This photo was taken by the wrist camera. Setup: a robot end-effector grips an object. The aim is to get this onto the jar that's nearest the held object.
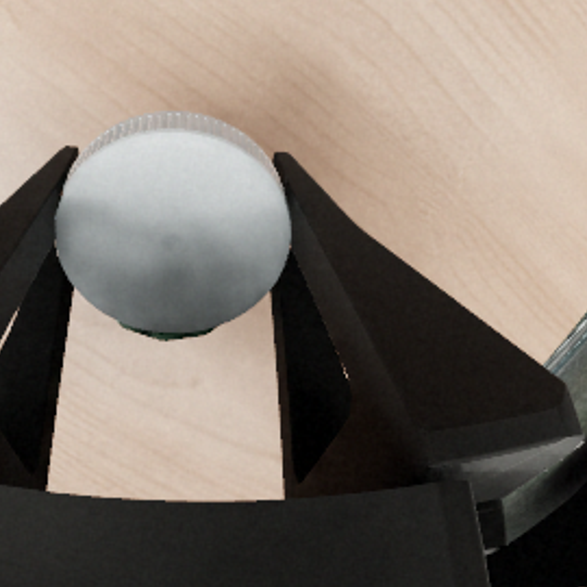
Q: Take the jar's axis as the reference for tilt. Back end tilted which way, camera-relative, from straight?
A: Away from the camera.
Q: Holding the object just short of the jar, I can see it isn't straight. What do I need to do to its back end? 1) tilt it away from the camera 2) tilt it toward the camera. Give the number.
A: 2
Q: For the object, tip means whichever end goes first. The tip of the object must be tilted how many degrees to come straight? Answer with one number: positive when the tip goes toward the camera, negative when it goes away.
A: -13°
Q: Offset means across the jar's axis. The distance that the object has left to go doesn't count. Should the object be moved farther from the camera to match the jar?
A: Yes
